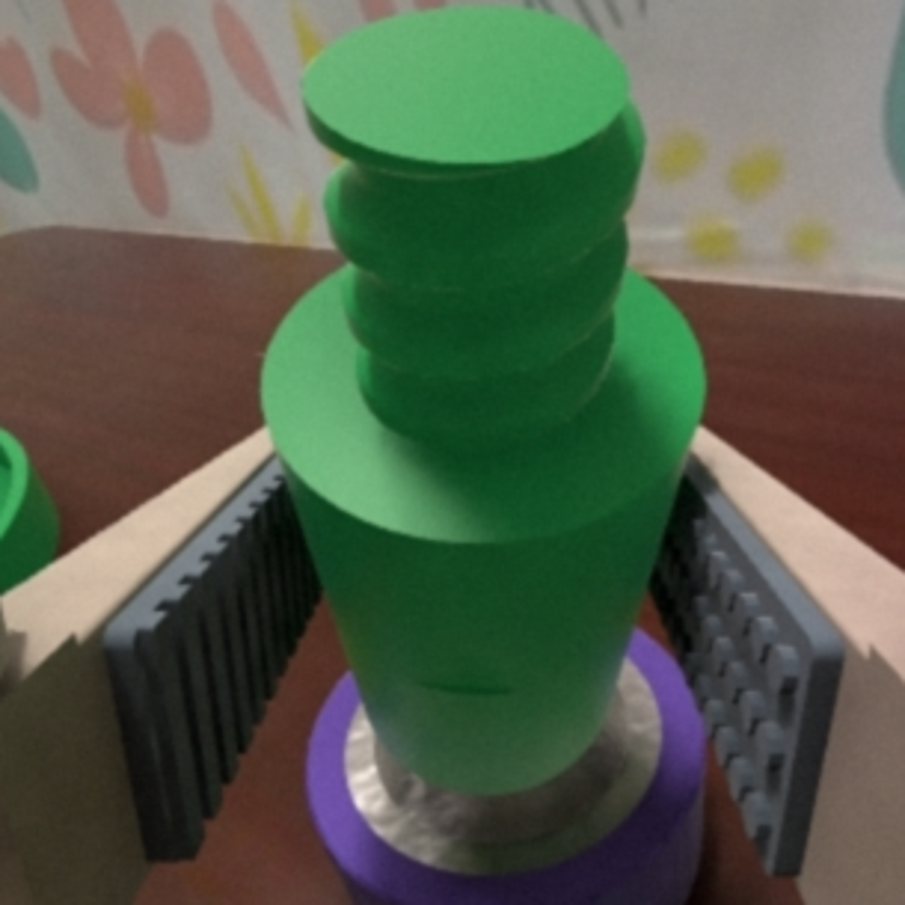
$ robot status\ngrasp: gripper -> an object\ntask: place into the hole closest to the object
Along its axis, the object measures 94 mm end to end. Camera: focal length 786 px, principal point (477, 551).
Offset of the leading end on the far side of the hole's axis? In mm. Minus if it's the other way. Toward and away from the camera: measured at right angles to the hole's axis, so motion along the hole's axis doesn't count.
3.2
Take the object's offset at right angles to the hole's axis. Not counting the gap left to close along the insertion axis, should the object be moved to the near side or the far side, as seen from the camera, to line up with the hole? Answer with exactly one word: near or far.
near
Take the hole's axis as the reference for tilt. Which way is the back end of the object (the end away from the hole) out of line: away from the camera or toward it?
Toward it
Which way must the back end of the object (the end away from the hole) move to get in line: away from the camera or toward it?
Away from the camera
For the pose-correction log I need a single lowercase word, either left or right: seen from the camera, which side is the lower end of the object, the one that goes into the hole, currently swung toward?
left
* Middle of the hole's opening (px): (499, 726)
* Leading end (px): (486, 668)
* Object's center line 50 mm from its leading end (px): (483, 476)
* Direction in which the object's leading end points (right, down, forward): [0.02, 0.56, 0.83]
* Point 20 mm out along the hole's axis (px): (483, 643)
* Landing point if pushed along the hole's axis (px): (495, 712)
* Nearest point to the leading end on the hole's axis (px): (490, 681)
